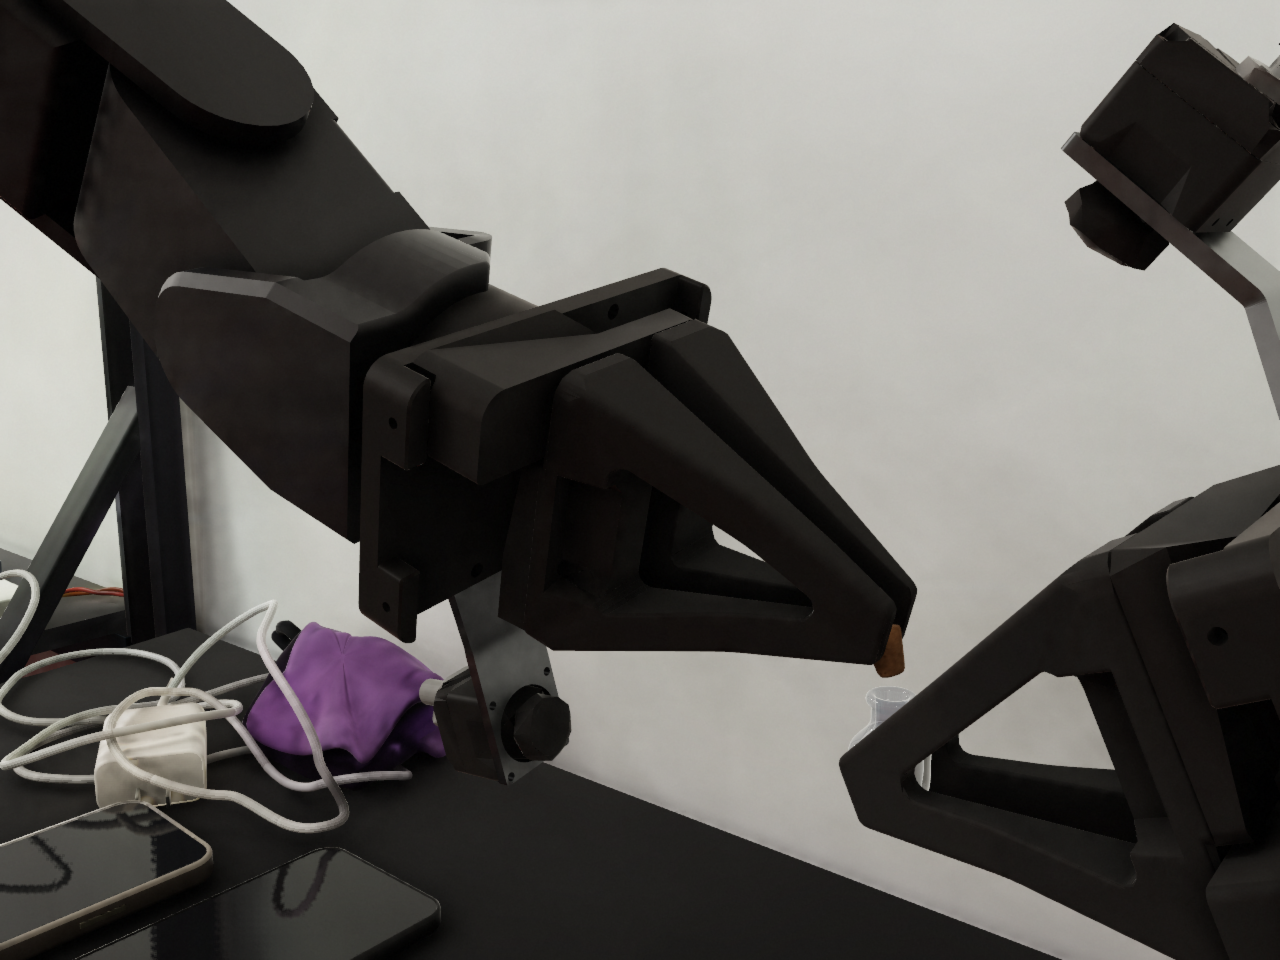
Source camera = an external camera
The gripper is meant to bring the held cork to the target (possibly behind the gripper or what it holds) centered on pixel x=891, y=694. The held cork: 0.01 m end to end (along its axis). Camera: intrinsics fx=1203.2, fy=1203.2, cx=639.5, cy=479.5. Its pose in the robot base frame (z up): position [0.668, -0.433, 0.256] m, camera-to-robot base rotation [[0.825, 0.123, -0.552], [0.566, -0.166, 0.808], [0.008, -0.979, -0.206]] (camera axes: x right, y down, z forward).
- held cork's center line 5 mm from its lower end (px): [886, 651]
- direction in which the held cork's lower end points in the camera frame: [0.25, 0.97, -0.04]
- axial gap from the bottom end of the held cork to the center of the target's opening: 4.3 mm
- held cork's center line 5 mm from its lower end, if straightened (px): [893, 651]
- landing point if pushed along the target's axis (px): [891, 695]

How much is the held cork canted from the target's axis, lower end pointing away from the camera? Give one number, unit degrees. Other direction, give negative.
-10

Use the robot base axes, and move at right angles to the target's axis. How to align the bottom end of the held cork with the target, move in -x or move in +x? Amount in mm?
0.2 mm -x

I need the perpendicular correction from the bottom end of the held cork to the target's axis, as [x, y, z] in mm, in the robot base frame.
[-0.2, 0.6, 0.0]

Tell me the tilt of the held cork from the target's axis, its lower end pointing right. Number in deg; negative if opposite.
18

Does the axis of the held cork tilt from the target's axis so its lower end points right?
yes

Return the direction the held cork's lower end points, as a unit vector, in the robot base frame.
[0.35, -0.05, -0.94]
